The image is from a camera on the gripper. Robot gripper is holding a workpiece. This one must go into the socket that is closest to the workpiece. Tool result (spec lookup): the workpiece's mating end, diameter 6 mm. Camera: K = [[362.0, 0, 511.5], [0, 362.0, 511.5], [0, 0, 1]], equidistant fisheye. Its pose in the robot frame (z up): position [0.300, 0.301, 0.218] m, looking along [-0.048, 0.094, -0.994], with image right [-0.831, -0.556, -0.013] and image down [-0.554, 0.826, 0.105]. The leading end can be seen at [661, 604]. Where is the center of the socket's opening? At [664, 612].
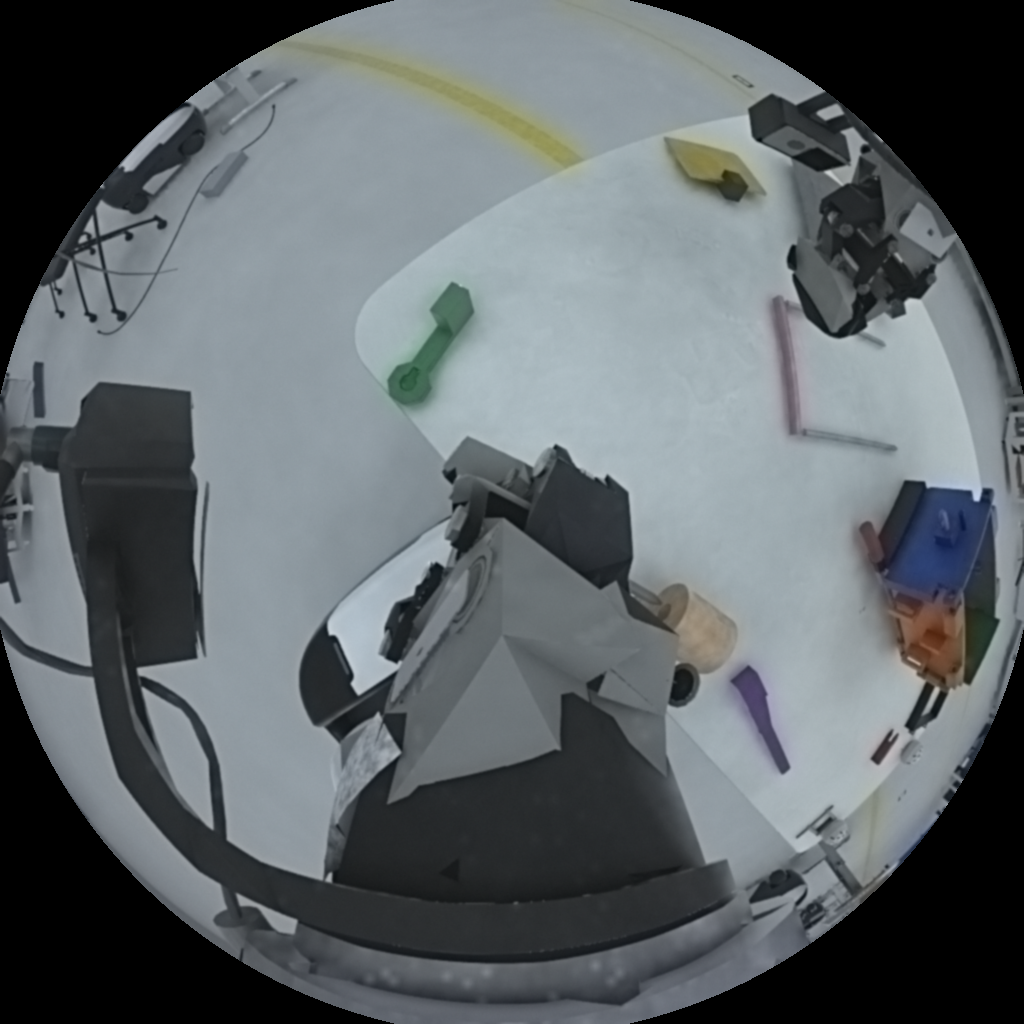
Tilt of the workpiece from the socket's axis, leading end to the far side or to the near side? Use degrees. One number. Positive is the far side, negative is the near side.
7
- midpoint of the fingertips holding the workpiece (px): [494, 499]
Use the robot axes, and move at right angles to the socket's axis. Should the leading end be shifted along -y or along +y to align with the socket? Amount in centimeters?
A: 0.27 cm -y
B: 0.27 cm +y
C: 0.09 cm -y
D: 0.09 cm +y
B
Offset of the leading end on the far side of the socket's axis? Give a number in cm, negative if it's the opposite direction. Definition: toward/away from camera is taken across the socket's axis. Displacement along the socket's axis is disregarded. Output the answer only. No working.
0.20
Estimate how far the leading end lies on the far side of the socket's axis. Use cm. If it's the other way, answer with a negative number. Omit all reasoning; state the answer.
0.20
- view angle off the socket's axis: 58 degrees
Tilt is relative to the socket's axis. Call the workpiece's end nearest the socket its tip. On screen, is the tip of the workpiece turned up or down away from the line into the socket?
up
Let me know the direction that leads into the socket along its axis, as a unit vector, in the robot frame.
[-1.00, 0.00, 0.00]
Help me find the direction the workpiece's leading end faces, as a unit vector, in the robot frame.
[-0.99, -0.05, -0.12]
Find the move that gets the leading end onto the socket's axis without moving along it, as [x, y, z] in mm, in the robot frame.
[0.0, 2.7, 2.2]
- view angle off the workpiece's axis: 53 degrees
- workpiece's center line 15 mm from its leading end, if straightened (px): [640, 590]
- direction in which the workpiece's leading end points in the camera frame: [0.85, 0.50, 0.16]
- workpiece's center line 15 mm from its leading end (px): [641, 592]
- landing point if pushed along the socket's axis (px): [665, 606]
